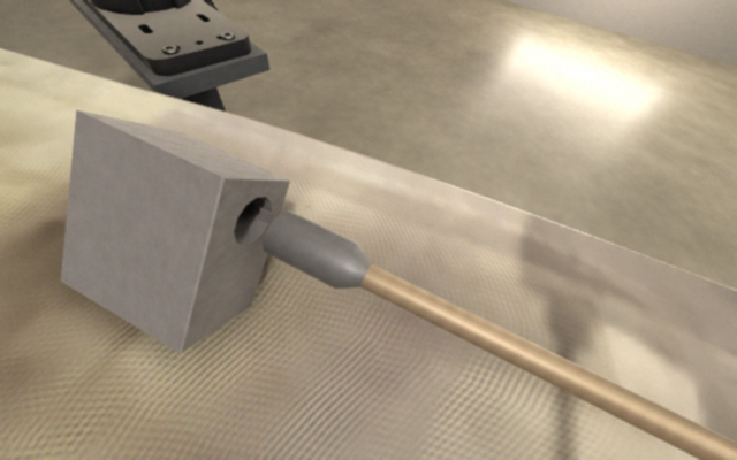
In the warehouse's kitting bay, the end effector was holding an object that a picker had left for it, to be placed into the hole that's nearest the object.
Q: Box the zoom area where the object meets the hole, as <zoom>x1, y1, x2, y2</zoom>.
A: <zoom>180, 100, 470, 390</zoom>
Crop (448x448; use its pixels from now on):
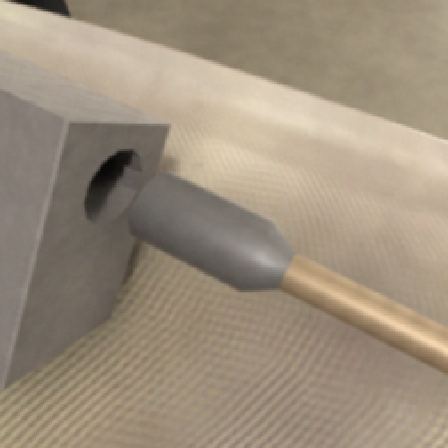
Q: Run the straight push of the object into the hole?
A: Yes. It's lined up and straight, so push it straight in.
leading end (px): (154, 204)
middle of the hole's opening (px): (115, 187)
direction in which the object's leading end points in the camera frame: [-0.89, -0.42, 0.16]
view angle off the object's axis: 64 degrees
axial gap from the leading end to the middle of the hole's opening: 8.4 mm
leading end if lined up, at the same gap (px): (153, 205)
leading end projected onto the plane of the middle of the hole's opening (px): (116, 186)
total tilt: 1 degree
